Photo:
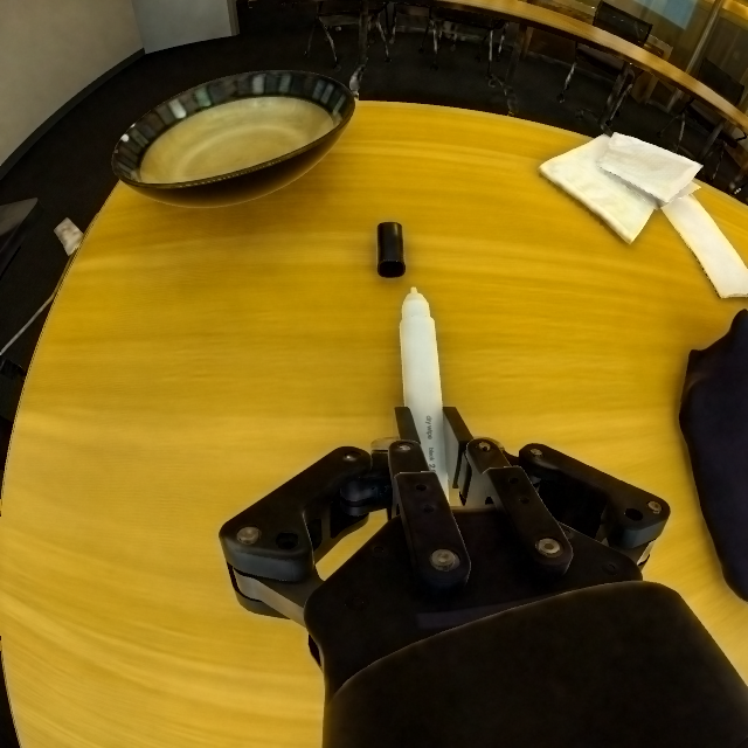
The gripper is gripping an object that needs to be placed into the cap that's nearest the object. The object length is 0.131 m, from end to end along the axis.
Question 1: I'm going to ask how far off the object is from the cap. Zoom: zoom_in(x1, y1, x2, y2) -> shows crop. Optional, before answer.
zoom_in(350, 190, 500, 340)
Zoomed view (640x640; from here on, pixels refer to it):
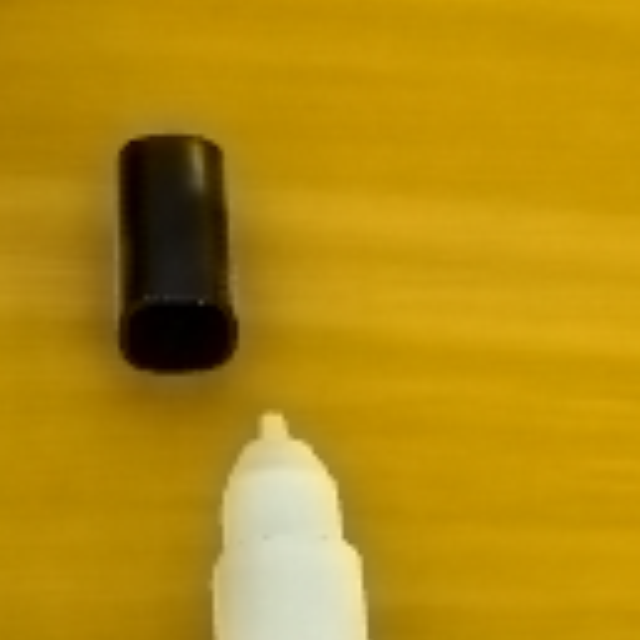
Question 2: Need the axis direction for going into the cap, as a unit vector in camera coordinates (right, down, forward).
[-0.01, -0.91, 0.41]
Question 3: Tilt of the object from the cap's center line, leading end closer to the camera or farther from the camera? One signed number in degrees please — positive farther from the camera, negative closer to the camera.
1
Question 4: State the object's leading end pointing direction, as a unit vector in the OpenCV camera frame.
[-0.02, -0.90, 0.43]
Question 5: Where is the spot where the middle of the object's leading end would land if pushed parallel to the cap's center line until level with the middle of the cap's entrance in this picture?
(258, 277)
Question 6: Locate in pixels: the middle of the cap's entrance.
(177, 336)
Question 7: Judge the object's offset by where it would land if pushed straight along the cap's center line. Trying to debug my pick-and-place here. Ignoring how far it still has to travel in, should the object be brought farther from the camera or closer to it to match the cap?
Farther
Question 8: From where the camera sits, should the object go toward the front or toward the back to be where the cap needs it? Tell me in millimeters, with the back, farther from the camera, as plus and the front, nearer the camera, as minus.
+12 mm
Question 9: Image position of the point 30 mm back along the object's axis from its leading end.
(288, 610)
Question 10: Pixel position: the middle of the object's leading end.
(271, 416)
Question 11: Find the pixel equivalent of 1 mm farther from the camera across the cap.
4.4
